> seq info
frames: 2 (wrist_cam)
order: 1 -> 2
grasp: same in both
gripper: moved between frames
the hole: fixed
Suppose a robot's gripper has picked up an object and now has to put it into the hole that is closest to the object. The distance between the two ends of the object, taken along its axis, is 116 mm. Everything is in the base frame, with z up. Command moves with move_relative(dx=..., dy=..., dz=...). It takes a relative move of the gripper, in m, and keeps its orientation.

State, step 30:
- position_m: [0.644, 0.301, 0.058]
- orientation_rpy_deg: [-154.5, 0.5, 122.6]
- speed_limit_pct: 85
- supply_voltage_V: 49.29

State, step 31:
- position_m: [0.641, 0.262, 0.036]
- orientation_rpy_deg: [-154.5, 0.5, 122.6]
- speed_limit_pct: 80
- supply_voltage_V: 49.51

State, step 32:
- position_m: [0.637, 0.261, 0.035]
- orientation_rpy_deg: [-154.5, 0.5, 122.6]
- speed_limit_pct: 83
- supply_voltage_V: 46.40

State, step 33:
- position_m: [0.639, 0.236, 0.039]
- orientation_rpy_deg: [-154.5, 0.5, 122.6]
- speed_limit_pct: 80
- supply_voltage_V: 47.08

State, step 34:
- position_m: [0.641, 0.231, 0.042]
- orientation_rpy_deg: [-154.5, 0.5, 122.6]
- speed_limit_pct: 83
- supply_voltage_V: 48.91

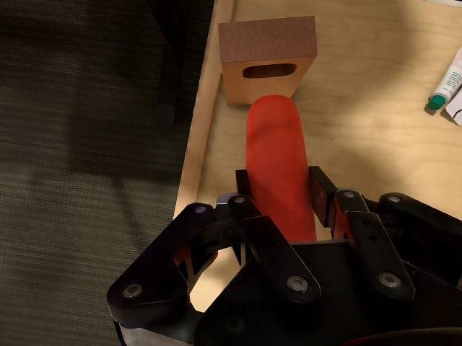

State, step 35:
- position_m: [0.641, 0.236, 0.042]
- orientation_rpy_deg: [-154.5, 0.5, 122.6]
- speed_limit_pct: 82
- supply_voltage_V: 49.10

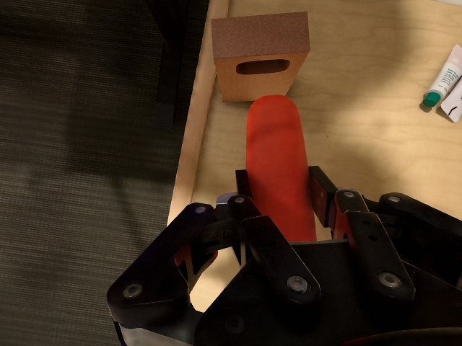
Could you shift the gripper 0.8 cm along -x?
move_relative(dx=-0.008, dy=0.000, dz=0.000)
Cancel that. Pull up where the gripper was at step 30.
[0.644, 0.301, 0.058]
